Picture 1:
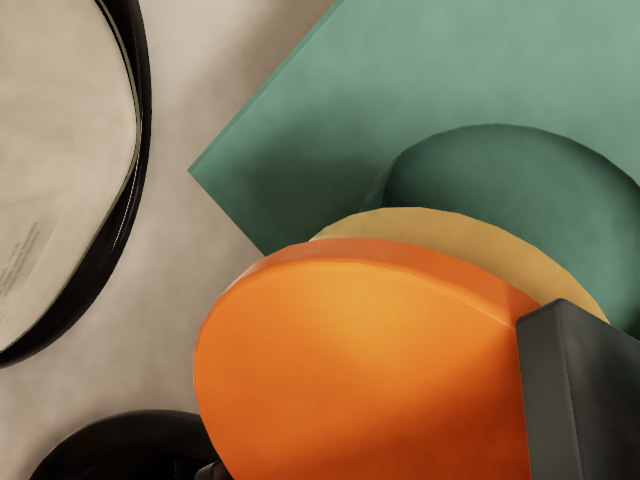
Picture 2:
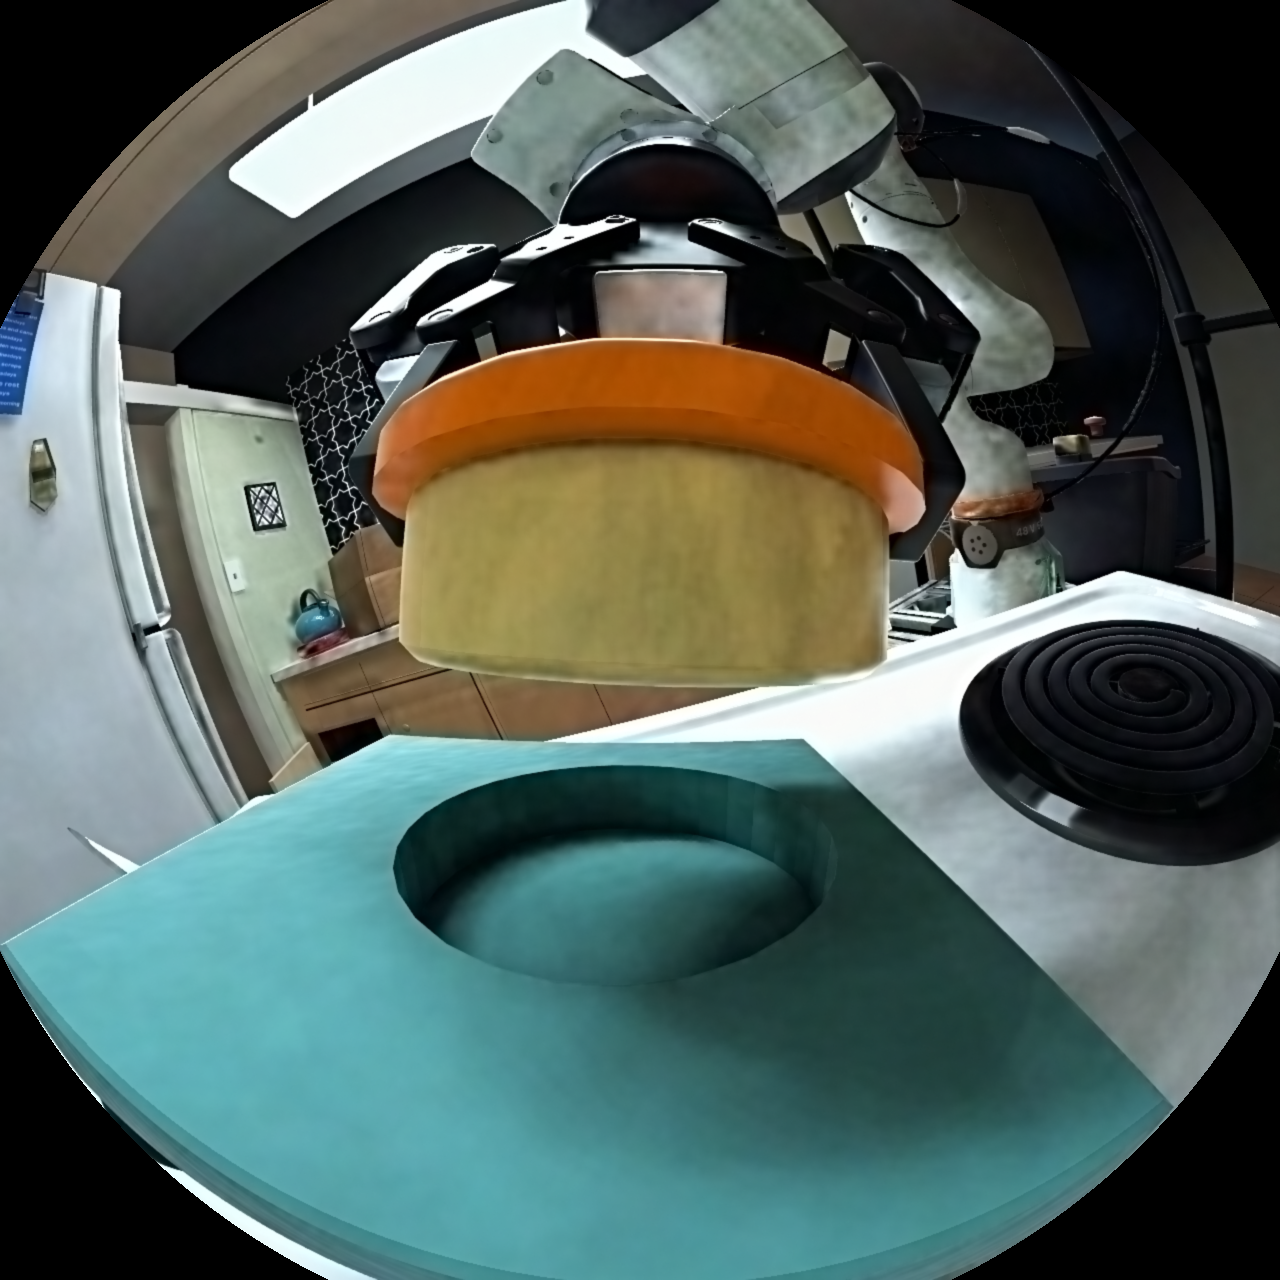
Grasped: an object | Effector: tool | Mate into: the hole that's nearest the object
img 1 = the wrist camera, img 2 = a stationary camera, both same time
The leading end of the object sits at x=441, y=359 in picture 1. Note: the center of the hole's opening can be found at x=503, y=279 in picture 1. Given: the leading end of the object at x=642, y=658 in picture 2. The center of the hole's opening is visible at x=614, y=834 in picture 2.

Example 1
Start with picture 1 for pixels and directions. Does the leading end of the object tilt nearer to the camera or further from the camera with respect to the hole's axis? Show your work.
Leading end at x=441, y=359
20 mm back along its center line: x=404, y=431
If it were straight, that would be at x=404, y=425
The difference has a component of 5.1 px further from the camera
At about 4.07 px/mm, that's 5.1 / 4.07 = 1.3 mm
Its rear end leans asin(1.3 / 20) = 4° that way, so its leading end points nearer to the camera
So: nearer
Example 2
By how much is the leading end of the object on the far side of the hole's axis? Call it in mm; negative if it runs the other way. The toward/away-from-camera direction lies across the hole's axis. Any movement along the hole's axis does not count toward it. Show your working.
Picture 1: leading end at x=441, y=359, hole at x=503, y=279
Picture 2: leading end at x=642, y=658, hole at x=614, y=834
Let g be the gap along the axis, d the offset away from picture 1's camera, and s the offset to the right in picture 1
s ≈ -3.4 mm
In picture 1 it looks 19.0 mm out along the axis: 0.55 g + 0.84 d + 0.02 s = 19.0
In picture 2 it looks 25.0 mm out along the axis: 0.89 g + 0.15 d + 0.42 s = 25.0
Solving: g = 29.1 mm, d = 3.7 mm
So: 3.7
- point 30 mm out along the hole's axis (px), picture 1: x=463, y=357
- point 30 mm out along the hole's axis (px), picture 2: x=609, y=651
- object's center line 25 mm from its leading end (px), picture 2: x=648, y=491
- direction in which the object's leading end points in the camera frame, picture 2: [-0.04, 1.00, 0.03]
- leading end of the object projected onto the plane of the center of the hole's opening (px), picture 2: x=644, y=838
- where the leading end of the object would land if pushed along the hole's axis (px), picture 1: x=482, y=284
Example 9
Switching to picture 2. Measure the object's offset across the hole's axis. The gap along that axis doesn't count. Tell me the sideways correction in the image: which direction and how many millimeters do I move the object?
Left, 4.8 mm
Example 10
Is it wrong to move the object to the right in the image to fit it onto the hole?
Yes
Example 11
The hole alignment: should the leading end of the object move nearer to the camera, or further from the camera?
further
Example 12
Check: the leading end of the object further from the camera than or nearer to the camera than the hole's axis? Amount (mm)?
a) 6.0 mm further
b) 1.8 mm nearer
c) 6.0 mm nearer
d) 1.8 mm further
b
